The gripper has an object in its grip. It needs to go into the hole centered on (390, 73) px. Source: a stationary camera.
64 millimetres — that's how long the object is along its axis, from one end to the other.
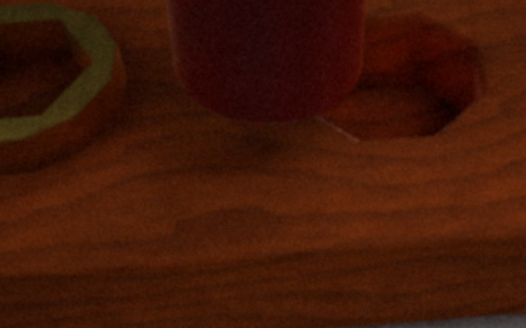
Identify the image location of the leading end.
(268, 66)
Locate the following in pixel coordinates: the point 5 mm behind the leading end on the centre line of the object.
(267, 33)
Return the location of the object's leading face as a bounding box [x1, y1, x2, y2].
[174, 9, 361, 129]
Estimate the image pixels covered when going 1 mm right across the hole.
6.8
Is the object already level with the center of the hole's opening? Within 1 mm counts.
No
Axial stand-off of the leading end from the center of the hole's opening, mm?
12.6 mm
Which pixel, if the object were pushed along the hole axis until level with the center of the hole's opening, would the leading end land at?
(280, 138)
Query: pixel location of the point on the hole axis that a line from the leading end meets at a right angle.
(387, 0)
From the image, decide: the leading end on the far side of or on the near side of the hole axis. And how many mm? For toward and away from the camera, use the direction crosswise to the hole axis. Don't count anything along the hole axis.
Near side, 11.5 mm
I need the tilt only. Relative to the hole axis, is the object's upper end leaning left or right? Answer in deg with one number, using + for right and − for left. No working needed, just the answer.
+6
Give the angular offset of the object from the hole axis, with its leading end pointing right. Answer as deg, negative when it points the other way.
-6
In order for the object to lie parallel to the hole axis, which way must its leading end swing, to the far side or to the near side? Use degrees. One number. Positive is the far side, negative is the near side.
0
